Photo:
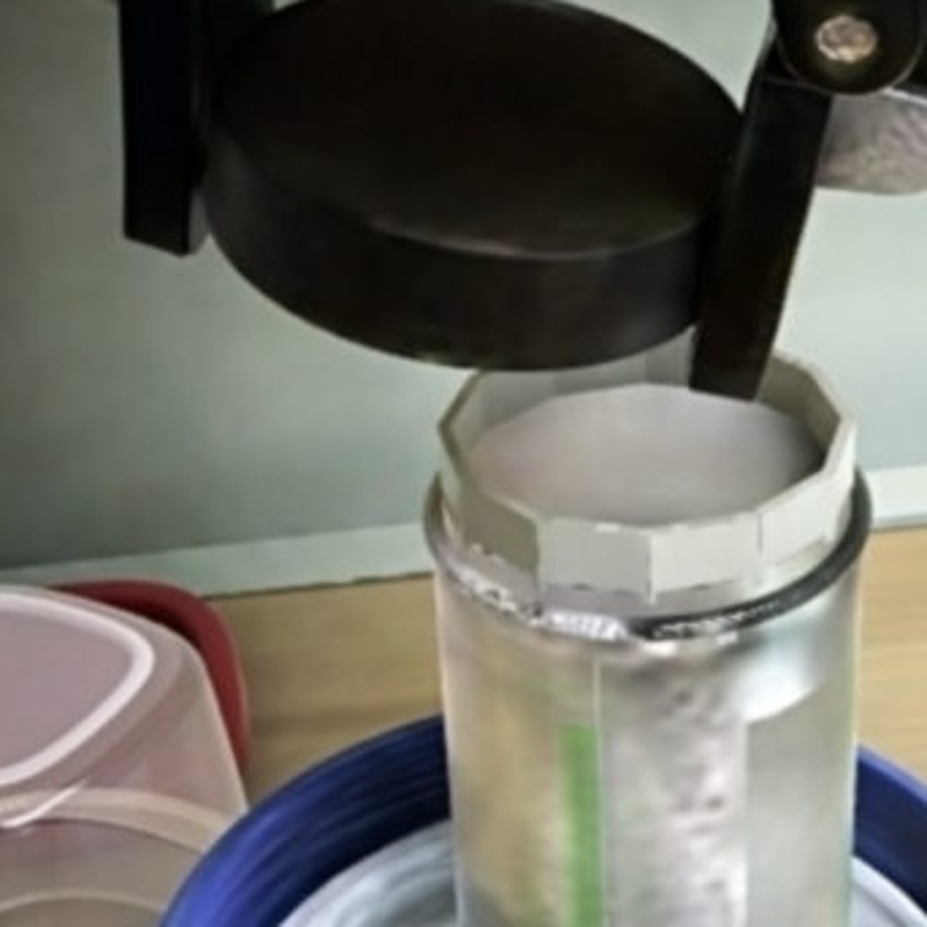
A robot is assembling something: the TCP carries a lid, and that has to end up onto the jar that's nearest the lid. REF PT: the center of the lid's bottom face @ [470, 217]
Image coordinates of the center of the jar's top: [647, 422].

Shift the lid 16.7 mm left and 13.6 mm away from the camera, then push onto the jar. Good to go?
No. That move goes the wrong way. Swing the lid's top 10° left and 6° away from the camera, pivoting on its lower end. Move the lid 16.7 mm right and 13.6 mm away from the camera. Then push it straight on.
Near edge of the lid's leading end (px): [463, 370]
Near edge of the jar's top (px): [658, 534]
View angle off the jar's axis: 60°
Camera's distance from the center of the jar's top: 25.7 cm
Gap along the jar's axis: 31.1 mm
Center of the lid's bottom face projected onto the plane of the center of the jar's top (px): [488, 497]
